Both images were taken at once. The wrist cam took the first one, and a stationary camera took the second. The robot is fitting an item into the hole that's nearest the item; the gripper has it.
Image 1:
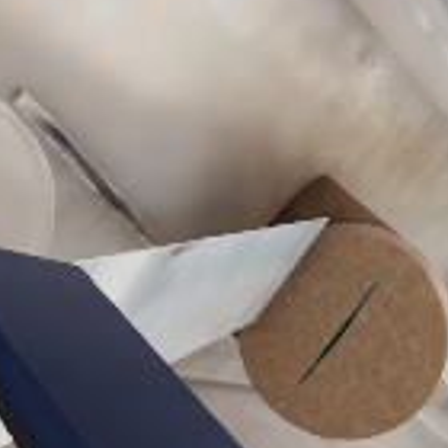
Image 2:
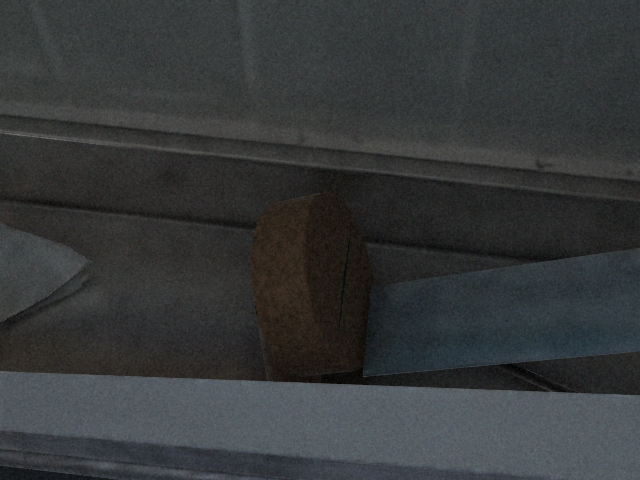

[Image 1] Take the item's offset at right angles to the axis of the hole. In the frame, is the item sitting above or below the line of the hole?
Above
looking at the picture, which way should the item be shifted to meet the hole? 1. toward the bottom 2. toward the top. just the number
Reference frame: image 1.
1
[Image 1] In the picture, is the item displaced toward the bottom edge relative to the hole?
No
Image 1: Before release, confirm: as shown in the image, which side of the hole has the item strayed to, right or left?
Left
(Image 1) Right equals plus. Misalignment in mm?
-18.6 mm
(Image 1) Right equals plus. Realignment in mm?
18.6 mm
